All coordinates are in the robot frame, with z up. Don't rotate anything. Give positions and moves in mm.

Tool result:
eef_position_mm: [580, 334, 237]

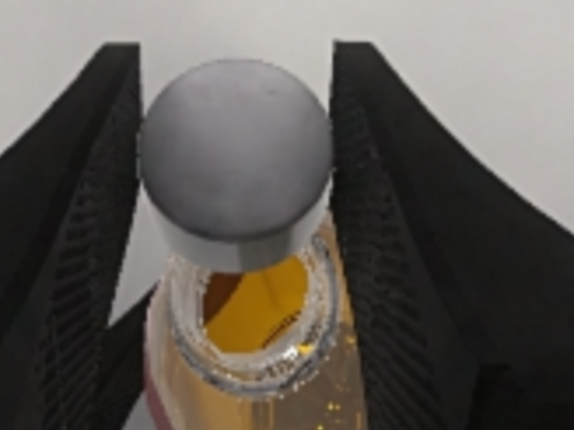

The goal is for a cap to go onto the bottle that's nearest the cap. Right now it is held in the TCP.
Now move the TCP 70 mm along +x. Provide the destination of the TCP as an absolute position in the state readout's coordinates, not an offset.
[650, 334, 237]
